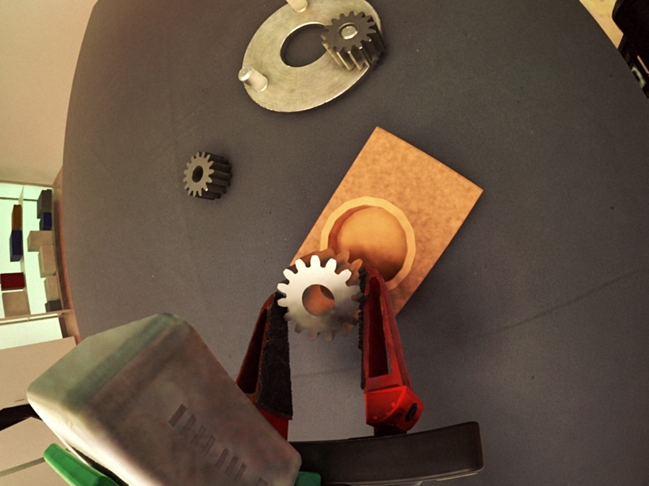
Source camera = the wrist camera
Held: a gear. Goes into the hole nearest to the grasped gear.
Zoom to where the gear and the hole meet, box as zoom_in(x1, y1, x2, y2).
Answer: zoom_in(210, 90, 500, 380)
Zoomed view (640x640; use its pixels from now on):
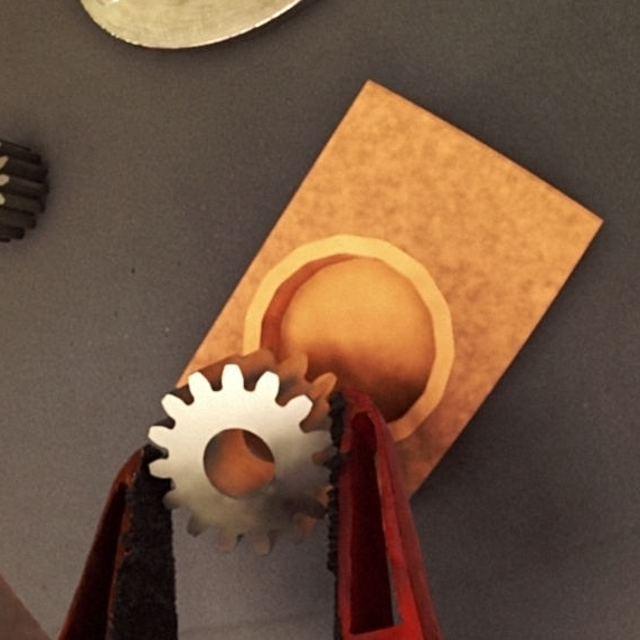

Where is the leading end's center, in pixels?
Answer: x=272, y=432

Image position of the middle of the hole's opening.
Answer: x=343, y=345

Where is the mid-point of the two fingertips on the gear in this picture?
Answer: x=256, y=433

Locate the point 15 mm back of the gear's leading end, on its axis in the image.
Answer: x=253, y=450

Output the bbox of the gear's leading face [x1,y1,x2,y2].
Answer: [192, 347, 359, 513]

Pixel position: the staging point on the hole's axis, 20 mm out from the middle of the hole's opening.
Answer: x=320, y=346

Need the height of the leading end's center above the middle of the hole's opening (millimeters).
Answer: 16.4

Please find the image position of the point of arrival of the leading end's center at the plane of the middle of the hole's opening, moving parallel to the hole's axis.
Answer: x=295, y=424

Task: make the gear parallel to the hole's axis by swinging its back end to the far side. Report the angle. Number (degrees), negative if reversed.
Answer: 4

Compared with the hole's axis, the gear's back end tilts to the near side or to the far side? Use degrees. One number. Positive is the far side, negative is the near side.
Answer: -4

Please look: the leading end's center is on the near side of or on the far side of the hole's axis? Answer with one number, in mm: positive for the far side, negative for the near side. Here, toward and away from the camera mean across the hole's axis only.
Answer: 18.0

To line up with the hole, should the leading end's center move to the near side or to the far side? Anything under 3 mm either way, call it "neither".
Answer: Near side
